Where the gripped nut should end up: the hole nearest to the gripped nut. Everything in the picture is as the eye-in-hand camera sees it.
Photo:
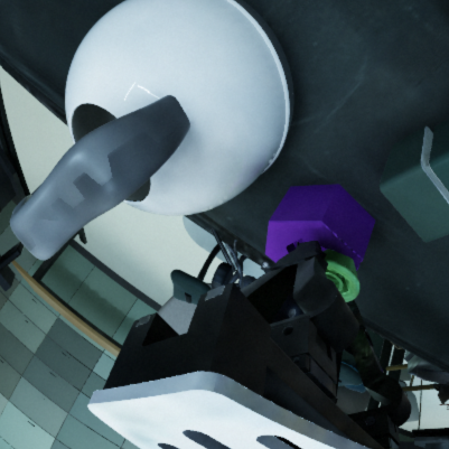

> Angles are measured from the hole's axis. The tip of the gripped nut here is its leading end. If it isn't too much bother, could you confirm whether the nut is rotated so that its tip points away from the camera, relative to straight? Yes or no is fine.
Yes
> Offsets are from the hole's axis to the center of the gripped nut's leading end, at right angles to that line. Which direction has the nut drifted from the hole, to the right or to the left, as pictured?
It has drifted to the right.
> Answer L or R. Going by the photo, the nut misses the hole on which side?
R
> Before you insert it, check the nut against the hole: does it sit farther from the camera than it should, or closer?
Closer
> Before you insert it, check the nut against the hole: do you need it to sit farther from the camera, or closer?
Farther
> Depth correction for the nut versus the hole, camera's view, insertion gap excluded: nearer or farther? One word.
farther
